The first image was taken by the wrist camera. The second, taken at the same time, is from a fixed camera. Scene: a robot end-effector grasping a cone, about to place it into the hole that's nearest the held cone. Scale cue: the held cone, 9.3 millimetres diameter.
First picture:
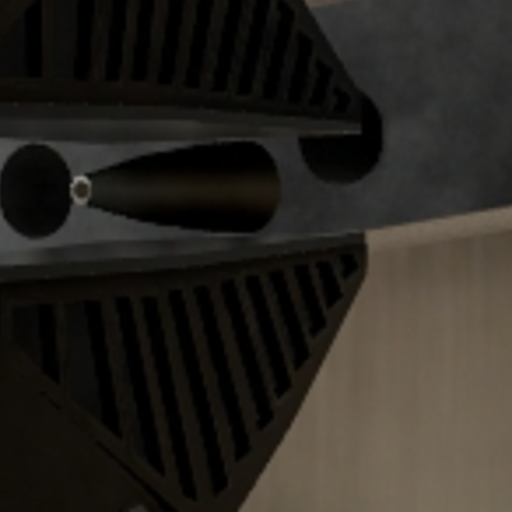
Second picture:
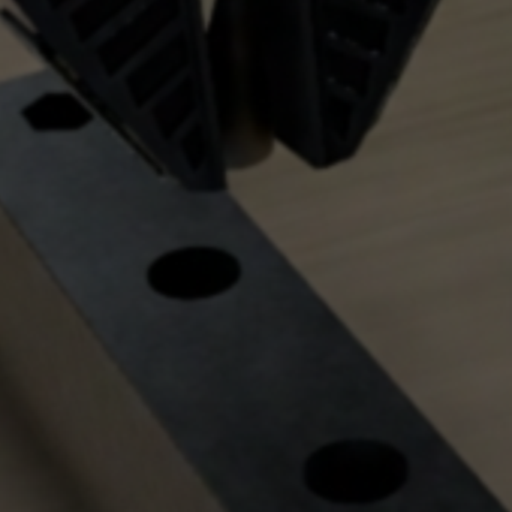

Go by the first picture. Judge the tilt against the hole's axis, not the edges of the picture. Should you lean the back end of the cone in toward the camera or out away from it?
toward
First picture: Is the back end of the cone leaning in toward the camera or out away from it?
away
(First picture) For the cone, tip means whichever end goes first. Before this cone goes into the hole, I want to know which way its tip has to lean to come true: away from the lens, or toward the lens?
Away from the lens
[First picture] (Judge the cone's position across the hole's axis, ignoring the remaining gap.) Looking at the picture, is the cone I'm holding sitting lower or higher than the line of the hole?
lower
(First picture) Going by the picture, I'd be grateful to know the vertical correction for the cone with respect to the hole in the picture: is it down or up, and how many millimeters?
Up, 5.6 mm
